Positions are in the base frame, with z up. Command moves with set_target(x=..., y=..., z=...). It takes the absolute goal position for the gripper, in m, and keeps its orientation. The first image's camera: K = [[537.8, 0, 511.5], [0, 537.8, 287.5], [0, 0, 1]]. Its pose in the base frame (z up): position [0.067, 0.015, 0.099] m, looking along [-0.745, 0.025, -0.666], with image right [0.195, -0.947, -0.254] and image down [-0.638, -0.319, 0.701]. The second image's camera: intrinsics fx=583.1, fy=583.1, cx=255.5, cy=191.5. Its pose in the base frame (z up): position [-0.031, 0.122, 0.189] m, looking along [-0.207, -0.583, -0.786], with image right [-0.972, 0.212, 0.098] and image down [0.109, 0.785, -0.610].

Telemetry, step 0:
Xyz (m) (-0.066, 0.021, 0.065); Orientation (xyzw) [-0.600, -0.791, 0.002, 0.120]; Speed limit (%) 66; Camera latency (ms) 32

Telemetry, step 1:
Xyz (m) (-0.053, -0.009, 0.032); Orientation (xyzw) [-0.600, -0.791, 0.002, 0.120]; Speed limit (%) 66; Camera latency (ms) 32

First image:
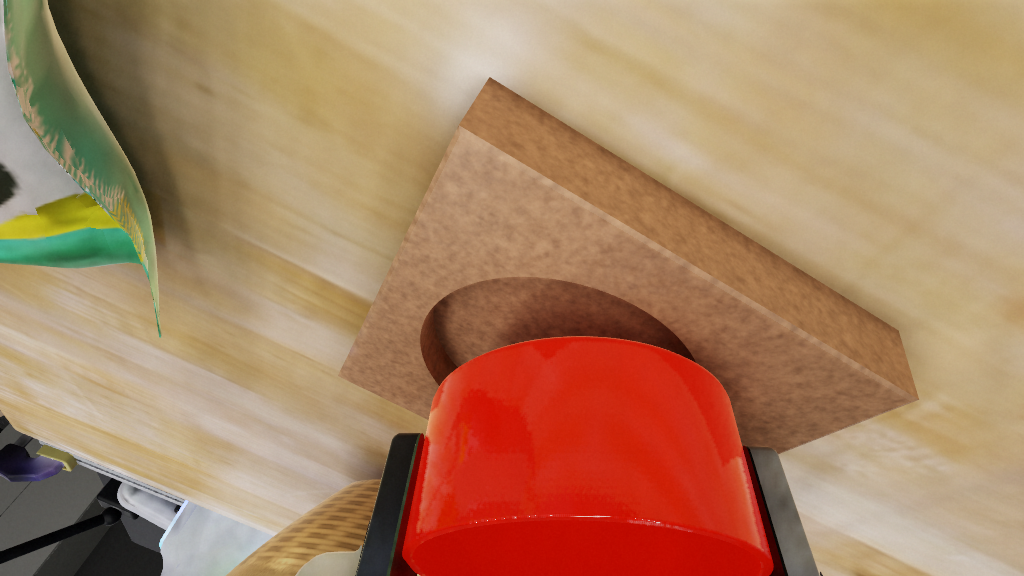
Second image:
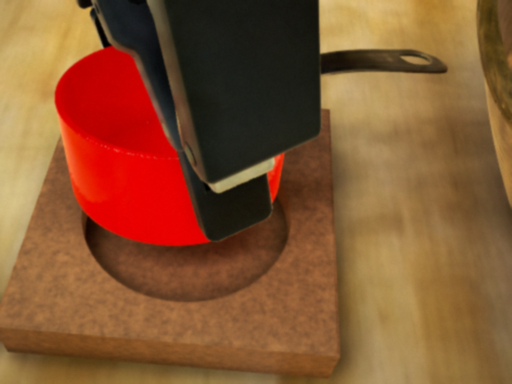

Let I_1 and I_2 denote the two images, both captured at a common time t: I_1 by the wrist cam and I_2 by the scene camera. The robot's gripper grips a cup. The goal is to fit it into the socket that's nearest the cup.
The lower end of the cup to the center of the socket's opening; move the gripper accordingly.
set_target(x=-0.056, y=-0.002, z=0.023)
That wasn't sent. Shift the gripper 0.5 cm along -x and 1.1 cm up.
set_target(x=-0.058, y=-0.009, z=0.043)
